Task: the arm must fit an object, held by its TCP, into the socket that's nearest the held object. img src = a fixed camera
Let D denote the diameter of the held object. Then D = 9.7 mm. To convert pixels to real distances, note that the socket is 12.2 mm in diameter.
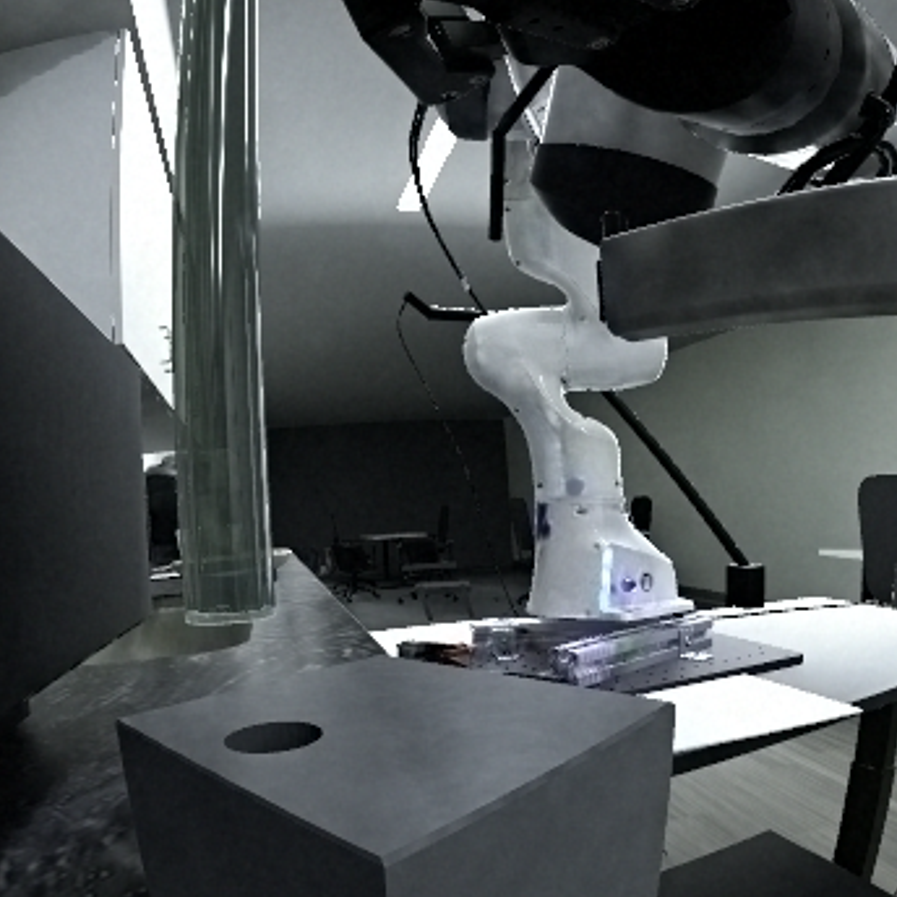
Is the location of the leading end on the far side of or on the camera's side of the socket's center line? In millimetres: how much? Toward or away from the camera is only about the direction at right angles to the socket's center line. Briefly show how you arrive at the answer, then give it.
Leading end at (230, 617), socket at (272, 736)
Gap along the axis ≈ 15.9 mm
Pushed straight in, it lands at (247, 759)
Its miss has a component of 20.0 px towards the camera
Scale that way ≈ 2.72 px/mm
Offset = 20.0 / 2.72 = 7.4 mm
Final answer: camera's side, 7.4 mm
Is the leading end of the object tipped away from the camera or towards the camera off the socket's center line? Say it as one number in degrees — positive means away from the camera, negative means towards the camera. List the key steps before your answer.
If it were straight, the object would be seen about 83° from end-on
It's seen about 83° from end-on
Its top leans 83 - 83 = 0°
Final answer: 0
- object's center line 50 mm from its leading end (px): (215, 182)
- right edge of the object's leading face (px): (276, 614)
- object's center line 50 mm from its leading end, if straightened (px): (201, 181)
